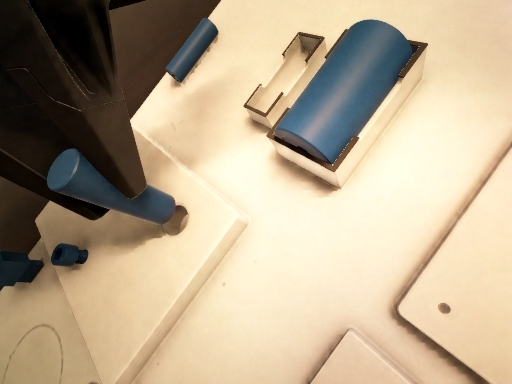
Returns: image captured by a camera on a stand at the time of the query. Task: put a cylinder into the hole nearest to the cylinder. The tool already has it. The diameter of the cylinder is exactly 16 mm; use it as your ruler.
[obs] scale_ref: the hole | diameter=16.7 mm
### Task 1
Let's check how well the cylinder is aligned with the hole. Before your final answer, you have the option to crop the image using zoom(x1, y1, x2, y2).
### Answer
zoom(10, 80, 240, 310)
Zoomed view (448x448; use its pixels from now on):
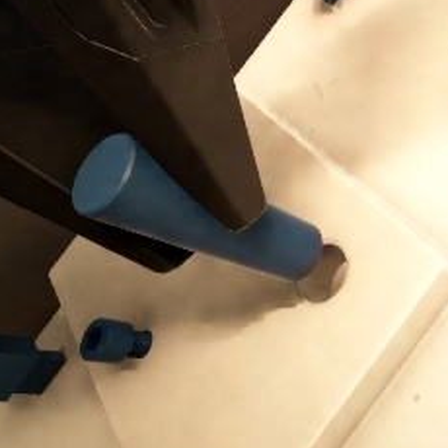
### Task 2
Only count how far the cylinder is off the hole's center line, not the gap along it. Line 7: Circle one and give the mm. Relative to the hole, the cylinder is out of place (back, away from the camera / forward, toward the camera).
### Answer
Forward, toward the camera, 1 mm
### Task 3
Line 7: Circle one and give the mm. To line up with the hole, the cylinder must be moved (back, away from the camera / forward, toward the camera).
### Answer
Back, away from the camera, 1 mm
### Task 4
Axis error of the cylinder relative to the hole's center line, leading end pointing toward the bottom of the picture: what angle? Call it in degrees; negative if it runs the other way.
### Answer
1
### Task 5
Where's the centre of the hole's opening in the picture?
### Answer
(322, 272)
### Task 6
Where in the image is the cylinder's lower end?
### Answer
(299, 252)
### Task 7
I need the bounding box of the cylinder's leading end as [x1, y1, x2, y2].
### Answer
[275, 223, 323, 282]
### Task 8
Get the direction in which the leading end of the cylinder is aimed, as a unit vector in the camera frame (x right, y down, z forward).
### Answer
[0.41, 0.34, 0.84]
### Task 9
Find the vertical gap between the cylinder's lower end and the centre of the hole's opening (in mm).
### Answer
12
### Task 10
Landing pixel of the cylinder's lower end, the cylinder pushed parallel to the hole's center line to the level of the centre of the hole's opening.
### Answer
(329, 263)
